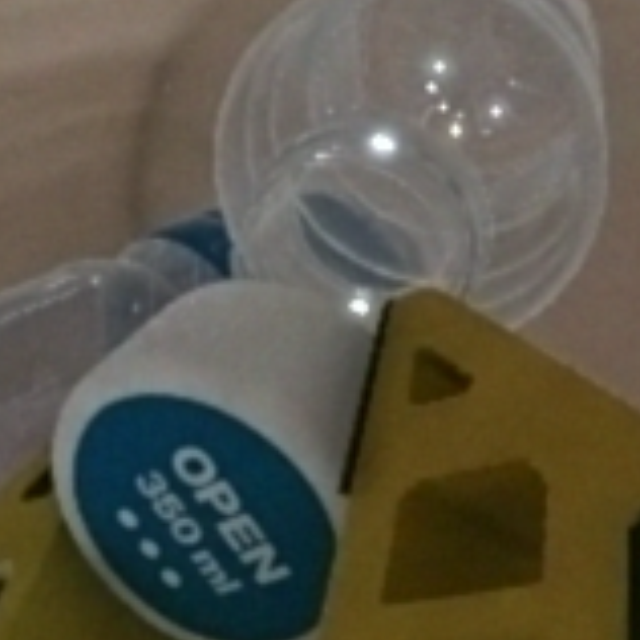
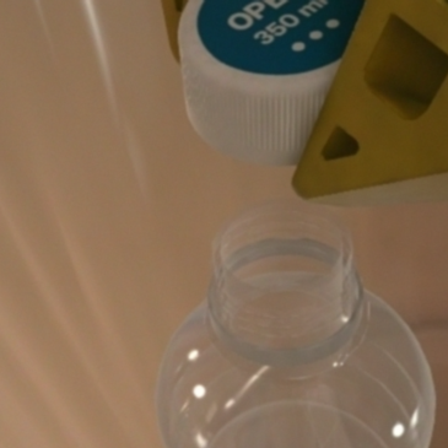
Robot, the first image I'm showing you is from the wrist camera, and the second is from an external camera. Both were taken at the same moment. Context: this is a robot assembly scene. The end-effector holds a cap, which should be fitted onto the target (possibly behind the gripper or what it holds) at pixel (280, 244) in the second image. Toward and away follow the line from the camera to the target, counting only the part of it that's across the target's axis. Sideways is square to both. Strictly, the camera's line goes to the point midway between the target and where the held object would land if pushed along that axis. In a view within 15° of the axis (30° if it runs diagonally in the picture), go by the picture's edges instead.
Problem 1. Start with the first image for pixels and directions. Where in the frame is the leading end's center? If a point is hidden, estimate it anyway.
(278, 436)
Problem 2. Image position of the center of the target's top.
(334, 283)
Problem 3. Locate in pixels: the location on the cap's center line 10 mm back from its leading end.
(226, 496)
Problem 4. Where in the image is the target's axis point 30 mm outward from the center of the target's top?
(254, 409)
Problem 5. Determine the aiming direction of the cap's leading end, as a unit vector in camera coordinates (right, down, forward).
[0.40, -0.44, 0.80]
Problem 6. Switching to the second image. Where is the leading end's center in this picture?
(283, 93)
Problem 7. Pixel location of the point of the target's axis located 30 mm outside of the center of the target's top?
(272, 108)
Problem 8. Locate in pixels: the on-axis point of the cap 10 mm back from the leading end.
(282, 41)
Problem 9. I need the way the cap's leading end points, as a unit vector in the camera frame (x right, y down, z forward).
[0.14, 0.53, 0.83]
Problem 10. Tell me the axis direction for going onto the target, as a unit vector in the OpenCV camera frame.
[0.17, 0.65, 0.74]
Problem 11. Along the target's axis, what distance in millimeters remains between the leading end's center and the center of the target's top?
30.8 mm
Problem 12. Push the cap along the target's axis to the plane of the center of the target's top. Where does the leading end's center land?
(290, 233)
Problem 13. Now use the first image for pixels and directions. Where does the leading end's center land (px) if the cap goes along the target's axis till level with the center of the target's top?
(354, 301)
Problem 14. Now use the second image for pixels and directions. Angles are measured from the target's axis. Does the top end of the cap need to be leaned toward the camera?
No
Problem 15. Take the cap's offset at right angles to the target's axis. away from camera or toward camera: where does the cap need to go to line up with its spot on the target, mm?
toward camera, 2.6 mm
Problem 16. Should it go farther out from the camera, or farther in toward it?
Farther in toward the camera, 2.6 mm.
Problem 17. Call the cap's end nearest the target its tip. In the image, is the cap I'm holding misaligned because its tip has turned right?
No
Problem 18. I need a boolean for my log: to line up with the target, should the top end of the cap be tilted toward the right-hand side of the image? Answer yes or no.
no
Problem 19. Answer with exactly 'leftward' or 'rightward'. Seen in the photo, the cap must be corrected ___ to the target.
leftward
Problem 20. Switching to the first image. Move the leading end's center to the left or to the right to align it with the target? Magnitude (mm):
3.1 mm left
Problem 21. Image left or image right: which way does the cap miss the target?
Image right
